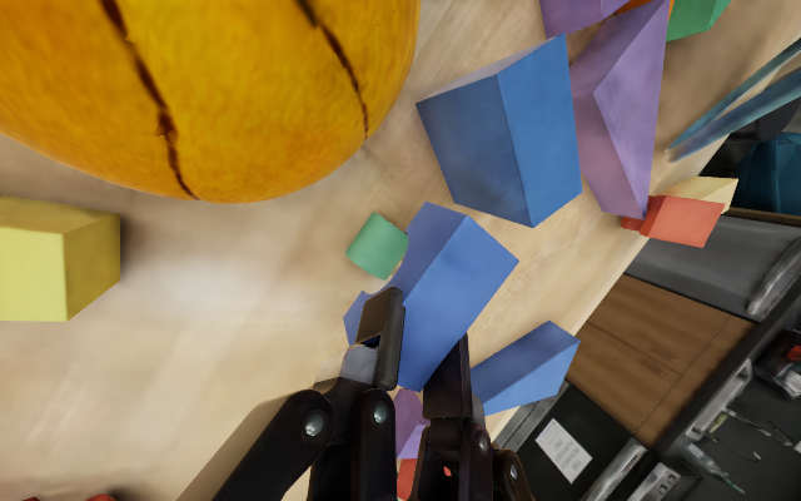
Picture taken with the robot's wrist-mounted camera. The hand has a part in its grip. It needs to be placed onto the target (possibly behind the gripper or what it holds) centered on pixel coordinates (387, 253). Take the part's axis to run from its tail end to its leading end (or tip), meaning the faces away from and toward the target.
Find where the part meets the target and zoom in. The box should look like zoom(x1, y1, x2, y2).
zoom(270, 150, 500, 380)
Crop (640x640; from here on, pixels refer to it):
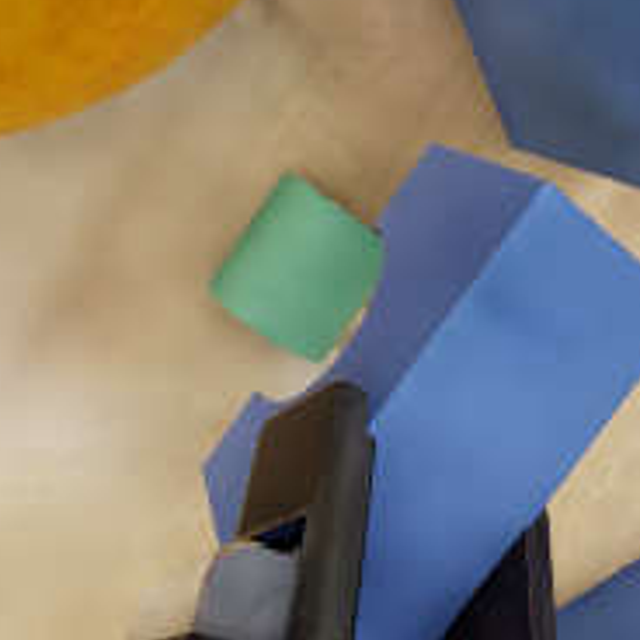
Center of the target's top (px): [326, 289]
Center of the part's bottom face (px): [384, 351]
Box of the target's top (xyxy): [267, 222, 385, 358]
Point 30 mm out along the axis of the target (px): [375, 341]
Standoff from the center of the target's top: 34.4 mm
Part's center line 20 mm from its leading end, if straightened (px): [431, 400]
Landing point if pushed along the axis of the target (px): [326, 289]

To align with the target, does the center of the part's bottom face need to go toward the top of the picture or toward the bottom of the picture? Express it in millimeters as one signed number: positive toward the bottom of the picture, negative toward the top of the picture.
-0.1

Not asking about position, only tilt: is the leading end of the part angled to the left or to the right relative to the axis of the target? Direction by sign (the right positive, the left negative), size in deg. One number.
2.9

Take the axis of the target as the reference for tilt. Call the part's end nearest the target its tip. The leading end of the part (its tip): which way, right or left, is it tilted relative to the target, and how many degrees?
Right, 2.9°

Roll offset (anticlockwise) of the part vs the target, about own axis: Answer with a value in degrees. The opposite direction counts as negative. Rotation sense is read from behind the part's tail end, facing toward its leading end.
-0.7

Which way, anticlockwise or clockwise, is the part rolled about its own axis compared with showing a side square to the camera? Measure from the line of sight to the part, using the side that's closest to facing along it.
Anticlockwise
